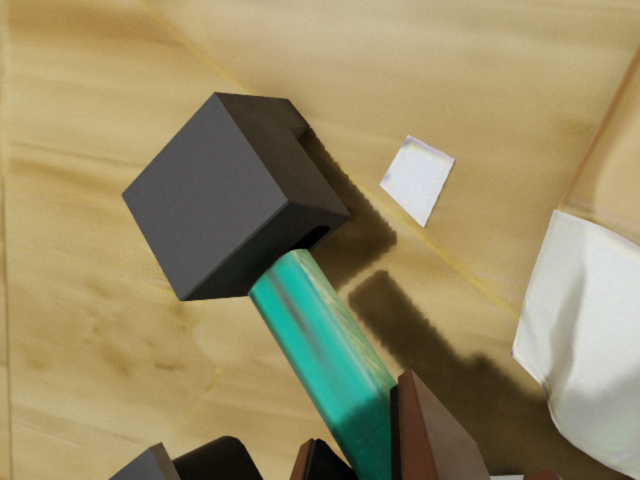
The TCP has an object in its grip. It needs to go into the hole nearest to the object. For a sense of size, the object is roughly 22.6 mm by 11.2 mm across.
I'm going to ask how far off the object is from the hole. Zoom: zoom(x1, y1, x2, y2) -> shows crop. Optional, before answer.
zoom(130, 150, 430, 450)
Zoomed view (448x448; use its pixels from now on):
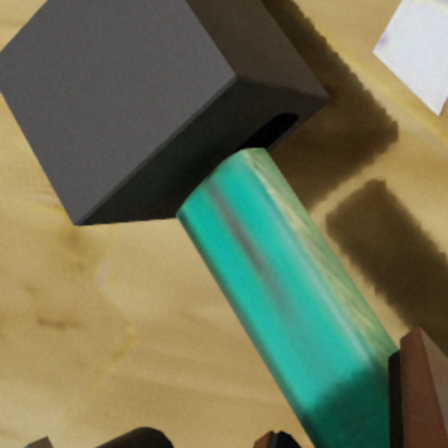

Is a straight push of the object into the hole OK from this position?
No. Roll the object 6.9° clockwise, as seen from its rear end. Shift the object 10 mm to the right and 7 mm away from the viewer. Then slide it straight in.
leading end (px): (216, 176)
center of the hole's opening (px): (253, 147)
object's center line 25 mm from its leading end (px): (281, 279)
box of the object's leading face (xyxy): [167, 142, 264, 209]
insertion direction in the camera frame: [-0.54, -0.78, 0.32]
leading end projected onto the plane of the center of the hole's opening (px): (208, 163)
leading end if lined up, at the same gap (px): (261, 159)
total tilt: 1.4°
